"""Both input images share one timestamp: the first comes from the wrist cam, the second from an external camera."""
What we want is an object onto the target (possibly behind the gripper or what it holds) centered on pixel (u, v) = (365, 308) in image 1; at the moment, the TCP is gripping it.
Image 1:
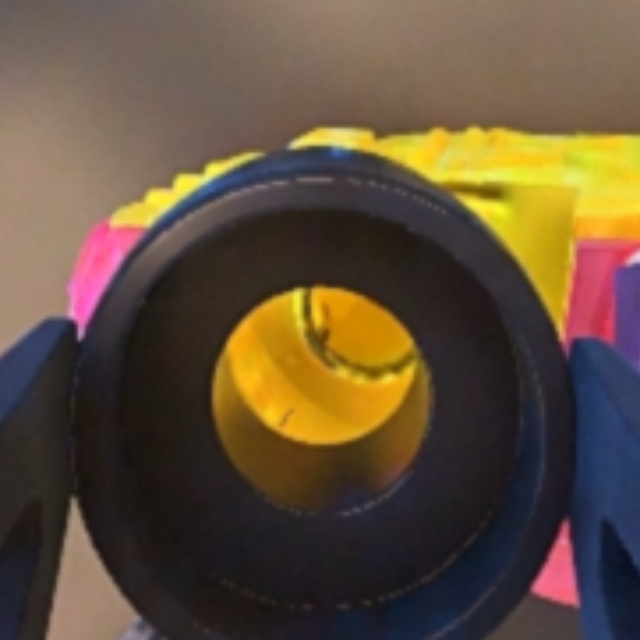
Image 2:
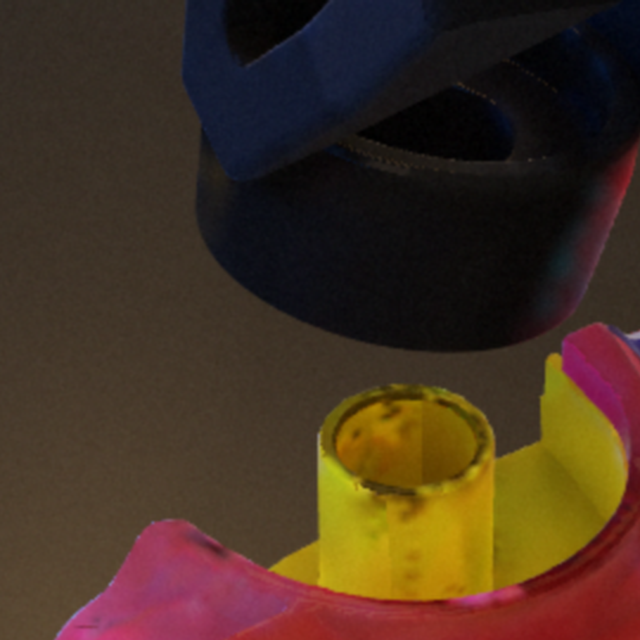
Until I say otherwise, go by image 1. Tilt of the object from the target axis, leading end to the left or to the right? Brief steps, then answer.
Leading end at (322, 344)
20 mm back along its center line: (320, 419)
If it were straight, that would be at (273, 412)
The difference has a component of 46.2 px to the right
At about 10.4 px/mm, that's 46.2 / 10.4 = 4.4 mm
Its tail end leans asin(4.4 / 20) = 13° that way, so its leading end points to the left
=> left
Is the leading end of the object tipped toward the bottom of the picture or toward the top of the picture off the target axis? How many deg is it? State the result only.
up, 1°
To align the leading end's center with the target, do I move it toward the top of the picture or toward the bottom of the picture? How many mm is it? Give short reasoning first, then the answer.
Leading end at (322, 344), target at (365, 308)
Gap along the axis ≈ 26.2 mm
Pushed straight on, it lands at (366, 283)
Its miss has a component of 24.8 px toward the top of the picture
Scale that way ≈ 7.56 px/mm
Offset = 24.8 / 7.56 = 3.3 mm
=> down, 3.3 mm
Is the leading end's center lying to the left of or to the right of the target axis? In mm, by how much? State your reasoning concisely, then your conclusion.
Leading end at (322, 344), target at (365, 308)
Gap along the axis ≈ 26.2 mm
Pushed straight on, it lands at (366, 283)
Its miss has a component of 1.4 px to the right
Scale that way ≈ 7.24 px/mm
Offset = 1.4 / 7.24 = 0.2 mm
=> right, 0.2 mm
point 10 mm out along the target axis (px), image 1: (350, 330)
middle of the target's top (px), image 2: (406, 438)
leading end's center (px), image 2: (391, 240)
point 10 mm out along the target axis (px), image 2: (406, 370)
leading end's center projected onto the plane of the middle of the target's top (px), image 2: (391, 422)
